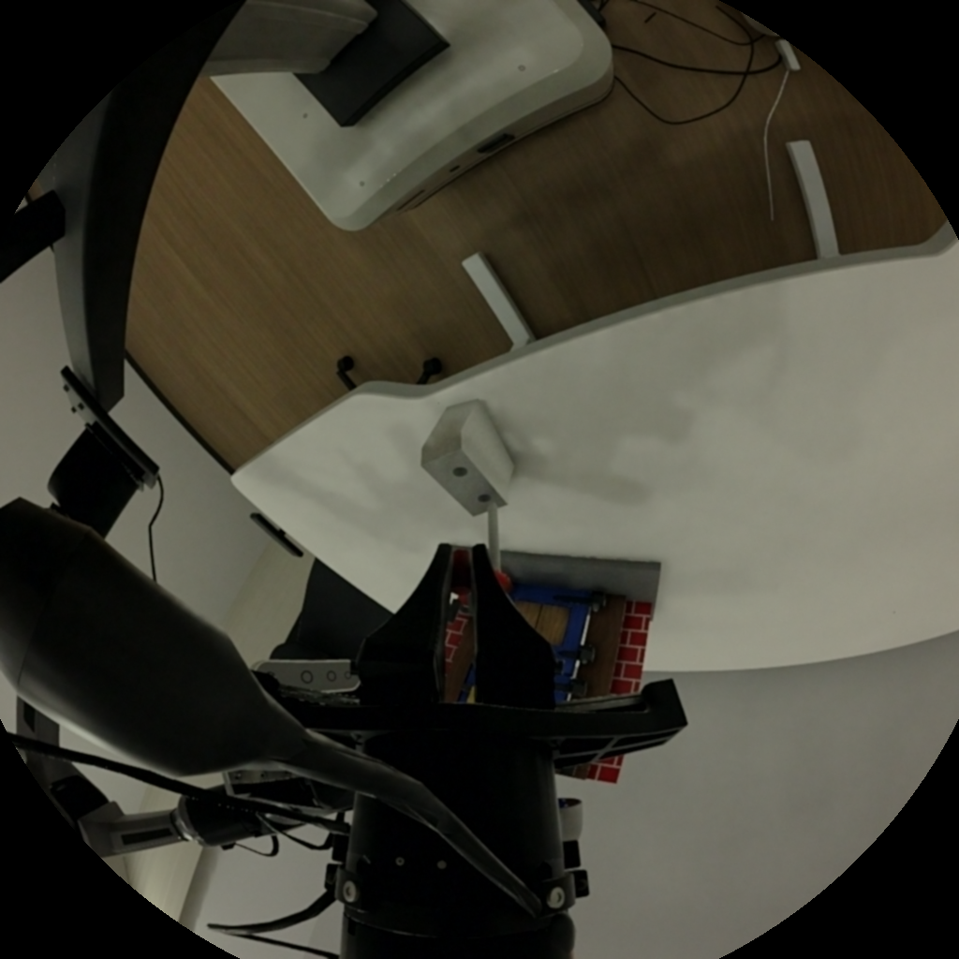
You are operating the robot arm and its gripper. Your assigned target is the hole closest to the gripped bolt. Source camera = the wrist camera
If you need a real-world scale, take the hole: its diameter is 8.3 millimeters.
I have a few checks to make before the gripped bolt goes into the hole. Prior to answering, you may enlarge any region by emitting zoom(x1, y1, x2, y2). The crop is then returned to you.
zoom(430, 440, 530, 540)
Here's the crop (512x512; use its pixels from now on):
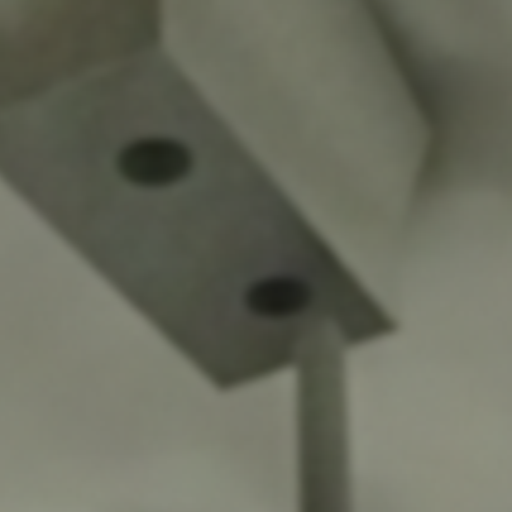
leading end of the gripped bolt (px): x=319, y=319
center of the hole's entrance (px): x=278, y=297
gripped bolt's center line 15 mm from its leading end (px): x=322, y=419
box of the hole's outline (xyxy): [243, 276, 312, 317]
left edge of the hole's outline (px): x=243, y=300
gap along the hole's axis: 5.6 mm
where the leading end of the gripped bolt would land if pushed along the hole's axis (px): x=315, y=281
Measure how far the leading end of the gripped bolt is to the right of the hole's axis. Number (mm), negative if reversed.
4.5
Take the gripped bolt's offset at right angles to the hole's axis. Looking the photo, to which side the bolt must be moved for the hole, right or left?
Left
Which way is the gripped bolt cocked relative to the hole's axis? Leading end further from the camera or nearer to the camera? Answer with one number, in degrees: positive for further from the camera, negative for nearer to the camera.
7
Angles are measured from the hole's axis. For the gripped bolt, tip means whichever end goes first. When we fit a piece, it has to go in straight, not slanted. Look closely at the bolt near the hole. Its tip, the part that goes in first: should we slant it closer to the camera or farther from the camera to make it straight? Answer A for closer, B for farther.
A
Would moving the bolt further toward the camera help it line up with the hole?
No
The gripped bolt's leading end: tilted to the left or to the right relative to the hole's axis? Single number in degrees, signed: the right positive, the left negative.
3
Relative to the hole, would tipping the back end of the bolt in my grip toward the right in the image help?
Yes
